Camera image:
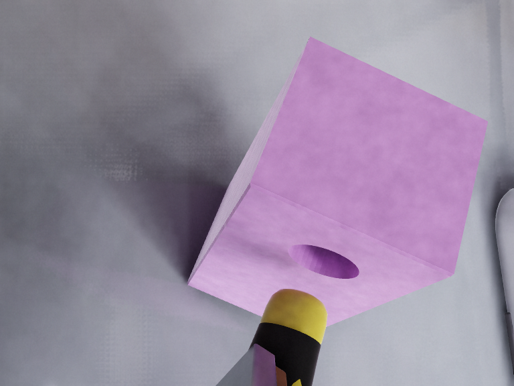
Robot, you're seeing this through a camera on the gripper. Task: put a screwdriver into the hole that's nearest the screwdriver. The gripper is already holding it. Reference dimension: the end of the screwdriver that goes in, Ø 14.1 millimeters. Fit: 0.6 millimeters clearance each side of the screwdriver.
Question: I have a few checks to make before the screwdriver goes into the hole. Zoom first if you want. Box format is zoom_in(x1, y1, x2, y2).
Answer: zoom_in(240, 210, 400, 370)
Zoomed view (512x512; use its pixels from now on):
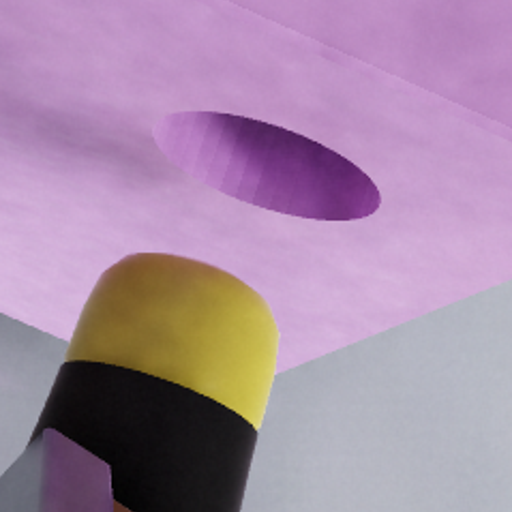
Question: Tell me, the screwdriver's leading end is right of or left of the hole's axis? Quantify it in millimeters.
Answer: Left, 1.9 mm
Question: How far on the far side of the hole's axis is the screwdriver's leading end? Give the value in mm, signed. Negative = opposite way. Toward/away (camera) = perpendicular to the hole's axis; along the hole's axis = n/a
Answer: 7.3
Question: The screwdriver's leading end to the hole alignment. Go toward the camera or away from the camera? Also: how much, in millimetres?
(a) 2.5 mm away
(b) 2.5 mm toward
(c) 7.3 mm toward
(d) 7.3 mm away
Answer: c
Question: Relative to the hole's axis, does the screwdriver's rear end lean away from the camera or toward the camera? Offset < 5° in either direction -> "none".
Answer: none
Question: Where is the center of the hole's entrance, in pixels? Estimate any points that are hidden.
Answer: [265, 167]
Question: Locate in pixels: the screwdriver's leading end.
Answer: [200, 271]
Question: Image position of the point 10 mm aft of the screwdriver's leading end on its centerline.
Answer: [154, 413]
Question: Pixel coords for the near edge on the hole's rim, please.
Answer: [279, 126]
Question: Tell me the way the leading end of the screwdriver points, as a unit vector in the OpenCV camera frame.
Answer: [0.33, -0.85, 0.41]
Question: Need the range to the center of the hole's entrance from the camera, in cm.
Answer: 12.4 cm
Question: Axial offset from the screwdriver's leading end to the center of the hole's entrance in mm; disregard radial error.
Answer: 5.9 mm
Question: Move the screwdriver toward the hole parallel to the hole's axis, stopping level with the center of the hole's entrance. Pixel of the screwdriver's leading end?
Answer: [226, 193]
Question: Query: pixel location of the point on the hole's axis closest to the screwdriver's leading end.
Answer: [238, 250]
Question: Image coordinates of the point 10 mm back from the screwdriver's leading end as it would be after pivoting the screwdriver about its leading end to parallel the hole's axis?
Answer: [153, 412]
